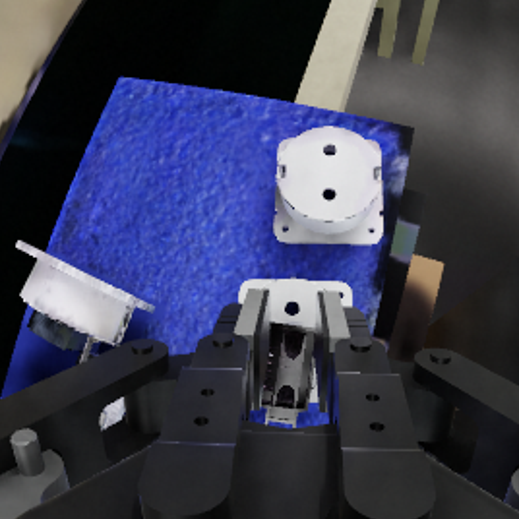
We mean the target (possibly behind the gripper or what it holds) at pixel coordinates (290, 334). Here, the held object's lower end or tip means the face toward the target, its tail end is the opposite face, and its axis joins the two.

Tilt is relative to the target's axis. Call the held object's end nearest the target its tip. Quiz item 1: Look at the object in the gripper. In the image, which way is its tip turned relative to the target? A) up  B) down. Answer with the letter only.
A
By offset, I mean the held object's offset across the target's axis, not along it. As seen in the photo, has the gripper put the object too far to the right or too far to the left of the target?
It has put it too far to the left.
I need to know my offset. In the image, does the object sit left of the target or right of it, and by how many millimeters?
Left of it, 1.1 mm
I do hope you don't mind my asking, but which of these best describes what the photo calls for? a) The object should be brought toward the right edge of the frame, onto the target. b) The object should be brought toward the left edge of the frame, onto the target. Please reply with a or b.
a
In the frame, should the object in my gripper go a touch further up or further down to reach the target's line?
up
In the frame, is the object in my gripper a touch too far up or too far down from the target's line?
down
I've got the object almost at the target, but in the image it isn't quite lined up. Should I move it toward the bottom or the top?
top
